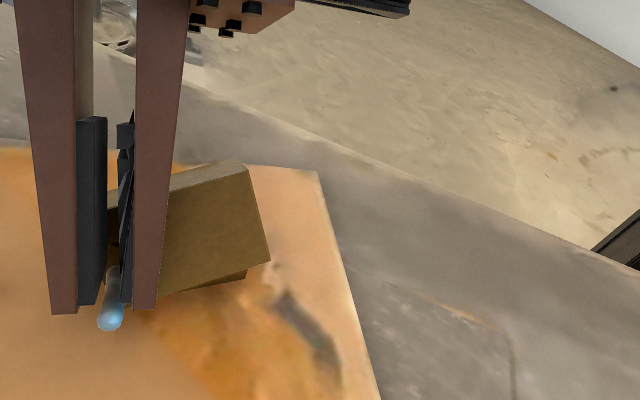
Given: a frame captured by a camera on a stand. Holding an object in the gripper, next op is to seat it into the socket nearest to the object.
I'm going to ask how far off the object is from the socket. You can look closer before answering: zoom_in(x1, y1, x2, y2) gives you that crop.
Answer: zoom_in(30, 210, 160, 340)
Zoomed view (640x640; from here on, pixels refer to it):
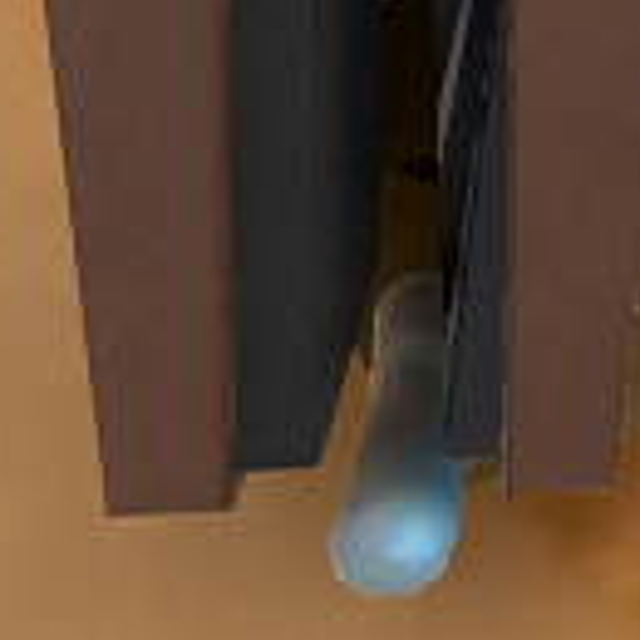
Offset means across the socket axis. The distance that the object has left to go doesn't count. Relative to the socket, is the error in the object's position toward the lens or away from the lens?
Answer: Away from the lens
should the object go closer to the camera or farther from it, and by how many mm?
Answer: closer to the camera, 5.1 mm
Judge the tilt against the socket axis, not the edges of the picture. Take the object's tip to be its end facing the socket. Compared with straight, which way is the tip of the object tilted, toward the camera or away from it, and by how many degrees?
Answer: Away from the camera, 4.5°
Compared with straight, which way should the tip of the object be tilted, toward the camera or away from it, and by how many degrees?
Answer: Toward the camera, 4.5°
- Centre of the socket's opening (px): (430, 207)
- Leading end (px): (426, 305)
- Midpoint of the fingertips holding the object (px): (399, 358)
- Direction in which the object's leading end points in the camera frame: [-0.37, -0.19, 0.91]
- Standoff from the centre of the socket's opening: 1.1 mm
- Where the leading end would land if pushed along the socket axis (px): (427, 297)
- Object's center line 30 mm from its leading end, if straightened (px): (372, 608)
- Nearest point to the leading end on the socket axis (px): (428, 215)
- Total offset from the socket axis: 5.1 mm
